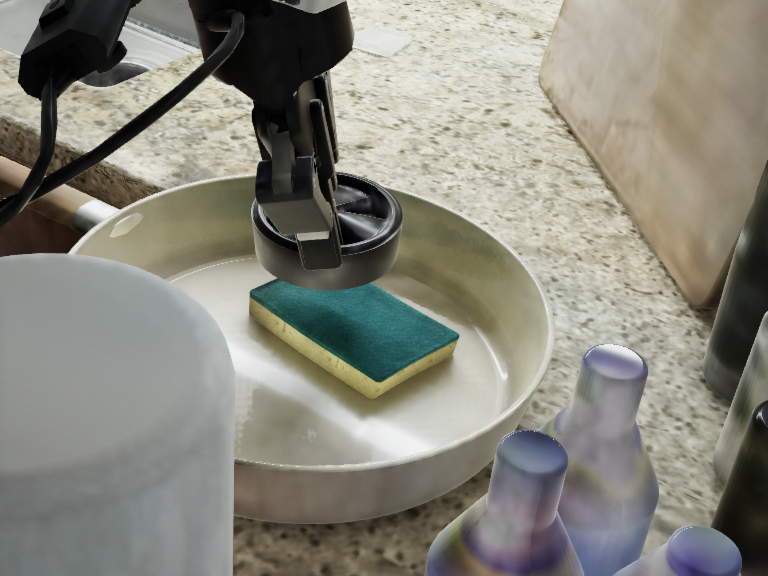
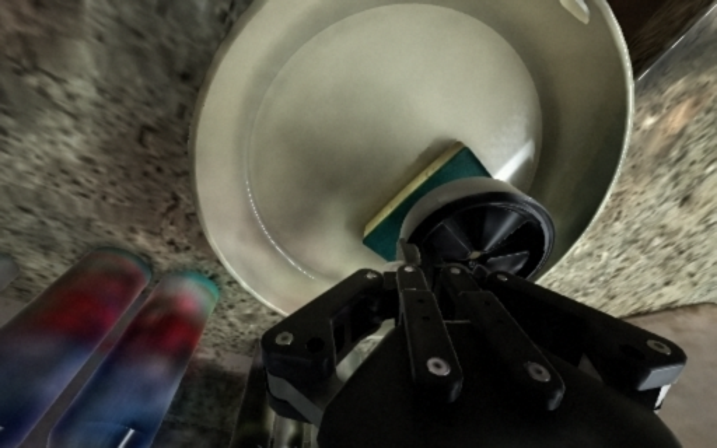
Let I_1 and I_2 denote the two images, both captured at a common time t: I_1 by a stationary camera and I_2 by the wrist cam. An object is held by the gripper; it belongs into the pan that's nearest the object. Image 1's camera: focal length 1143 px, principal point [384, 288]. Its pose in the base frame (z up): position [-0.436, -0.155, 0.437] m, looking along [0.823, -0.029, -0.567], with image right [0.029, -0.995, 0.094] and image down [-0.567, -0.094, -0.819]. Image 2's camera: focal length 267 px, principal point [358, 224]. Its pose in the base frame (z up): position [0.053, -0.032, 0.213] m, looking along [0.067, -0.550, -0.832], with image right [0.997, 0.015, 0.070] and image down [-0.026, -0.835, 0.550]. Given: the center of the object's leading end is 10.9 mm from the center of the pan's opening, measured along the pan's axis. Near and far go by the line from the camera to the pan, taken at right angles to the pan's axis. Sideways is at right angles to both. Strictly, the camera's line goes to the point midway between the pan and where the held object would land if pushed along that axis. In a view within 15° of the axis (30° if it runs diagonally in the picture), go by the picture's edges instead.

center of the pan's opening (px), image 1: [306, 295]
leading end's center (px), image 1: [326, 247]
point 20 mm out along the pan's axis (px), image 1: [308, 266]
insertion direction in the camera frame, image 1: [-0.09, 0.82, 0.57]
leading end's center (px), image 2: [463, 233]
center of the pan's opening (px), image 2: [410, 216]
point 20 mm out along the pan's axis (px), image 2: [418, 232]
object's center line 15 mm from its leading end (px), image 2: [472, 246]
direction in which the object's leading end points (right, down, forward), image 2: [-0.05, -0.52, 0.85]
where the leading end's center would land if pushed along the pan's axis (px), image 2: [457, 224]
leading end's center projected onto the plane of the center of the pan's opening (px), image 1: [325, 262]
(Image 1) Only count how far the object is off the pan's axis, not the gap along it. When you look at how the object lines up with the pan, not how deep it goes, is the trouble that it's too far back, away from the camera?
Yes
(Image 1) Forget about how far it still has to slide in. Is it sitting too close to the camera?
No
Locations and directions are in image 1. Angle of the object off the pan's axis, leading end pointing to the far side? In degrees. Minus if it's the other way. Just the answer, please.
1.3
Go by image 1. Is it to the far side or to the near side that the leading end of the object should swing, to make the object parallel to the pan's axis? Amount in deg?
near side, 1.3°
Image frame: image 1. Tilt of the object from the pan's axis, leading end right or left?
right
